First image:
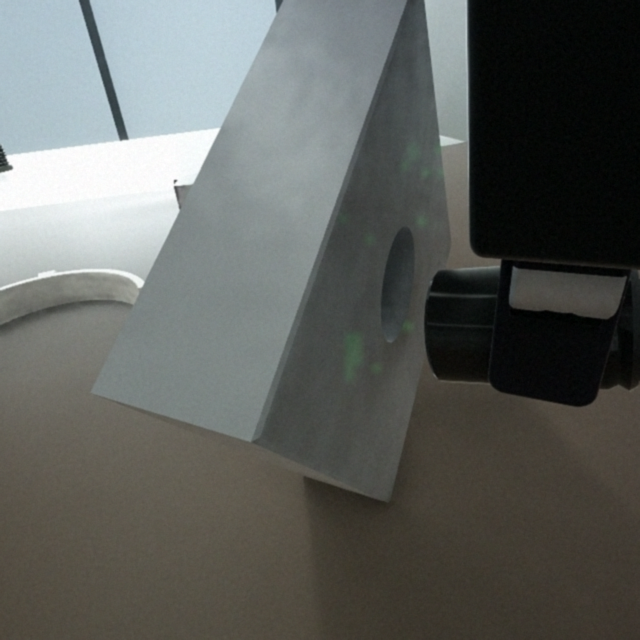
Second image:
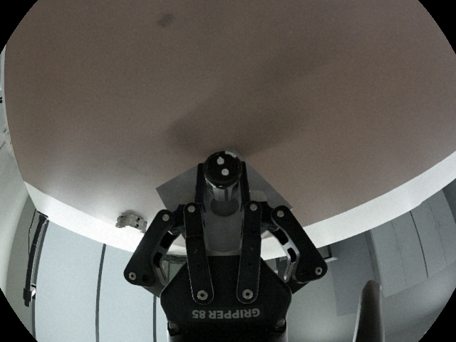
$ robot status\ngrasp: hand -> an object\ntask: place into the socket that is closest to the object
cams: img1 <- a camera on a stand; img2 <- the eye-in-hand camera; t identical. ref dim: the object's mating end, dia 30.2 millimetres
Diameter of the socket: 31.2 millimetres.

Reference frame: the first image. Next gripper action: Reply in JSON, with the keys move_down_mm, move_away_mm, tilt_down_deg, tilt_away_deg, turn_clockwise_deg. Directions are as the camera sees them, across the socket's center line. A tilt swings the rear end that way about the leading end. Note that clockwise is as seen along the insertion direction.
{"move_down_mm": -9.4, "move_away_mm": -5.8, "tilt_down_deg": 9, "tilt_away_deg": 6, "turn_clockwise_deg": 0}
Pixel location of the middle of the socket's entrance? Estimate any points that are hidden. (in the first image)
[399, 285]
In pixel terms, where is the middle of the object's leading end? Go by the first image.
[439, 325]
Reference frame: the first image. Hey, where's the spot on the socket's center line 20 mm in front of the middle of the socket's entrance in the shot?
[476, 294]
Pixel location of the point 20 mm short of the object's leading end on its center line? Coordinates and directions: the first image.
[519, 325]
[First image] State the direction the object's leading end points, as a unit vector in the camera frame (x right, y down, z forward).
[-0.87, 0.01, 0.50]
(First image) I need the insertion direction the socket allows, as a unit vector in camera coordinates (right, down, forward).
[-0.90, -0.15, 0.40]
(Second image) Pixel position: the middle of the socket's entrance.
[224, 202]
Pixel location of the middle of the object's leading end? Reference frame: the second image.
[223, 187]
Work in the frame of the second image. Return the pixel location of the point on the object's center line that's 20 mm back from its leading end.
[223, 179]
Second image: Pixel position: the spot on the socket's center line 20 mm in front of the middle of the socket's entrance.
[223, 192]
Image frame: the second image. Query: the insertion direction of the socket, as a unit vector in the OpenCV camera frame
[0.00, 0.60, 0.80]
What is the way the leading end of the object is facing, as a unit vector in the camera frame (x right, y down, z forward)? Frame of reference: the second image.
[-0.01, 0.44, 0.90]
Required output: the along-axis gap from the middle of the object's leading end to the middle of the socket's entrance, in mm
11
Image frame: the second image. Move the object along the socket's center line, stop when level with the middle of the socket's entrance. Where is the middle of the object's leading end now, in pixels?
[223, 192]
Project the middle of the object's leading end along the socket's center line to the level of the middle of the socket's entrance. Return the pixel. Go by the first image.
[399, 319]
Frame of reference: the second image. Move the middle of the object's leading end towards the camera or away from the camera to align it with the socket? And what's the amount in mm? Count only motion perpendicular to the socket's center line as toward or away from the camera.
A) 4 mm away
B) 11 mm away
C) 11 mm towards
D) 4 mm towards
C
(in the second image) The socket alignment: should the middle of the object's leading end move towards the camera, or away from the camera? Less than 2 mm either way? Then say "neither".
towards
